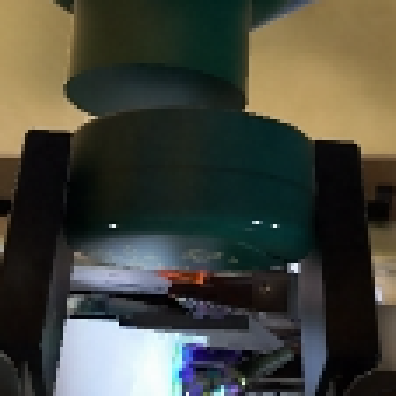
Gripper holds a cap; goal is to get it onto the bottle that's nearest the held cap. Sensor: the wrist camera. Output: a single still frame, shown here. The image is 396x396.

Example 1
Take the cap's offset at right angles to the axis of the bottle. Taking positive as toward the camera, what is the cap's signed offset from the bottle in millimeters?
+3.1 mm
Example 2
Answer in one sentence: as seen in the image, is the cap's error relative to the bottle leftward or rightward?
Its error is rightward.
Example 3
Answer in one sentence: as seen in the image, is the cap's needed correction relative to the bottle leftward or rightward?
Its needed correction is leftward.
